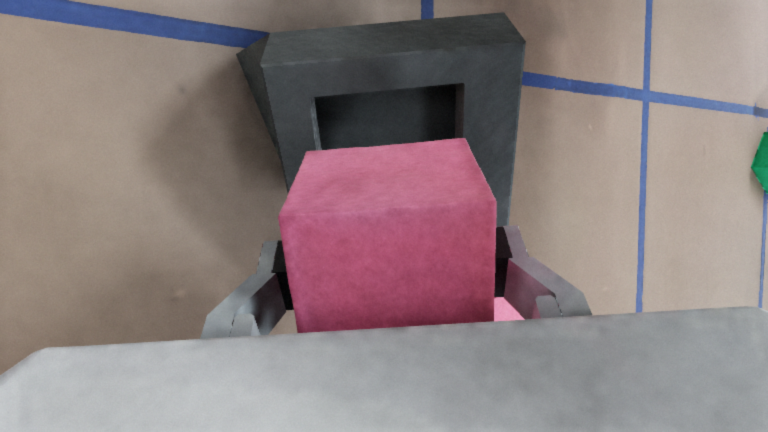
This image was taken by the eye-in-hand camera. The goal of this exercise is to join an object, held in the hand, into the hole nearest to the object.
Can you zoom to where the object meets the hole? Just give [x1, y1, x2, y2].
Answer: [150, 20, 540, 410]
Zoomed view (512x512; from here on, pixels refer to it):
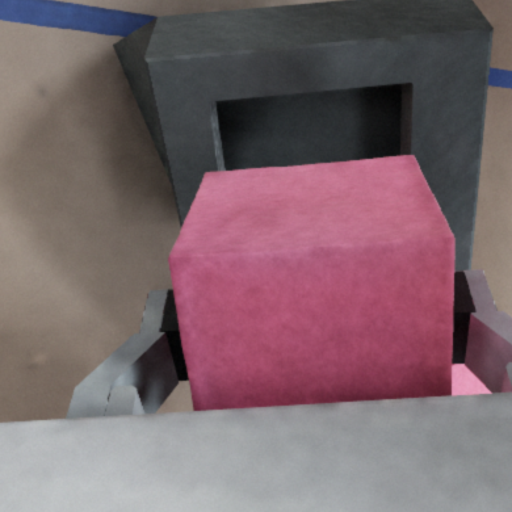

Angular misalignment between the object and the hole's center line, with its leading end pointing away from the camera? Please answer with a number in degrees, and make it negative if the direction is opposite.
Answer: 13

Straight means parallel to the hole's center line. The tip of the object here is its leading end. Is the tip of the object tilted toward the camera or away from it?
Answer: away

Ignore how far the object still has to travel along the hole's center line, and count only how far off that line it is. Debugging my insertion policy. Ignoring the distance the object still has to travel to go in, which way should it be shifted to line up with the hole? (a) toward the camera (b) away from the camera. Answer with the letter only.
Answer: a

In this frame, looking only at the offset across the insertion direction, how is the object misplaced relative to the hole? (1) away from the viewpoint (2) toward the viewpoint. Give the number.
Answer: 1

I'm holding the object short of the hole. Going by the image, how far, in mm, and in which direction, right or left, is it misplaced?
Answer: 3 mm, left

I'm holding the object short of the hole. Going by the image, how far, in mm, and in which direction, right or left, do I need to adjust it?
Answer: 3 mm, right

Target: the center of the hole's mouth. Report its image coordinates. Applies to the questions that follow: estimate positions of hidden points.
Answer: (315, 181)

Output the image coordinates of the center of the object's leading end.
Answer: (314, 258)

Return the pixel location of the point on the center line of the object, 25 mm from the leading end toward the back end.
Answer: (317, 299)

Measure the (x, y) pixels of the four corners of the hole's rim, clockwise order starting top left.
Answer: (204, 100), (412, 82), (408, 249), (232, 265)

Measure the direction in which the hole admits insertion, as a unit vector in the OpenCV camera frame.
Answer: [-0.05, -0.61, 0.79]

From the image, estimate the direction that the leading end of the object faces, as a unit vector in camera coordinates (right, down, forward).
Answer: [-0.02, -0.42, 0.91]

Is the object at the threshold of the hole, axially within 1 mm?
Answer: no

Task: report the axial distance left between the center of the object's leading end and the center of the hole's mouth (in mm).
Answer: 35

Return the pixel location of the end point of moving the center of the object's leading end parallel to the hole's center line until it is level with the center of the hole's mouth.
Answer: (308, 195)

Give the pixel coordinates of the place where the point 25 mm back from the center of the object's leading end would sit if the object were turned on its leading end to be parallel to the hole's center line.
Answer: (320, 316)

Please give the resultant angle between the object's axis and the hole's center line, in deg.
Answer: 13
